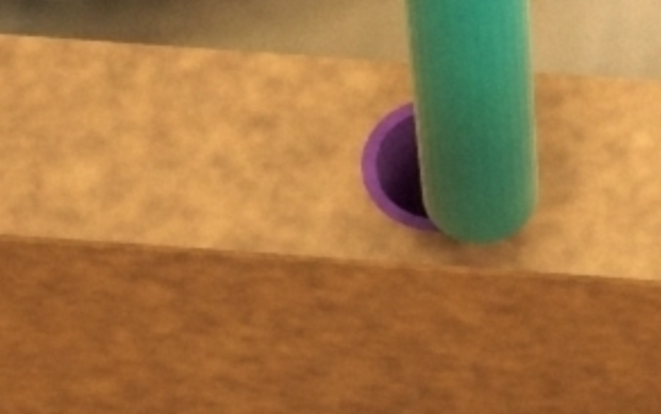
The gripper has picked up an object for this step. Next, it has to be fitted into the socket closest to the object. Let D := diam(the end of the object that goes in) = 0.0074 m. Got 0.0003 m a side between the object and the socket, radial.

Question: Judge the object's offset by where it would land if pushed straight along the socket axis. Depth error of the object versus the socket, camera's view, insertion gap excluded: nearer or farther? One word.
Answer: nearer

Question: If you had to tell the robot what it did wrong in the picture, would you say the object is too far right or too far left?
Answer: I'd say it's too far right.

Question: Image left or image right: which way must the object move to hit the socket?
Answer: Image left
